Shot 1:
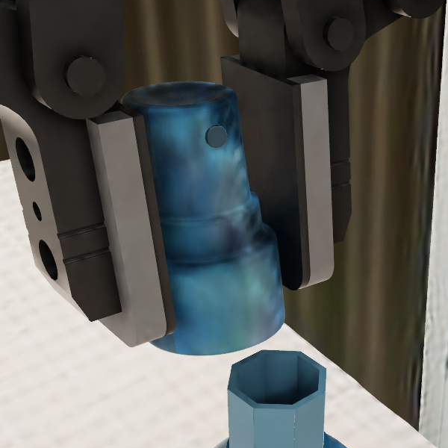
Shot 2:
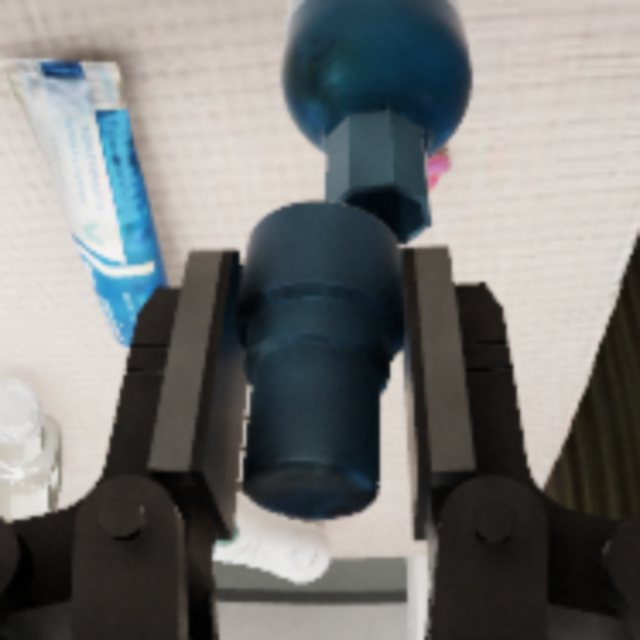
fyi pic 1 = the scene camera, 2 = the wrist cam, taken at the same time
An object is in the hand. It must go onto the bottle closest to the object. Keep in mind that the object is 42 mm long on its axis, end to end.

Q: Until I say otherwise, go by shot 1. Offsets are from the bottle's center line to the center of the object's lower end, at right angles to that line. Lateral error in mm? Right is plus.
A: -10.8 mm

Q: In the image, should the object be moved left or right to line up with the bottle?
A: Right

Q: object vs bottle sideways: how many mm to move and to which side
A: 10.8 mm, right

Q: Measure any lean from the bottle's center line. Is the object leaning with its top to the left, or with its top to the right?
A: Top to the left

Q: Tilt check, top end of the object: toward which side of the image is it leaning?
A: Left

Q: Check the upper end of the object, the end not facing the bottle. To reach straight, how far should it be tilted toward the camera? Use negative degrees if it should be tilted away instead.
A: 7°
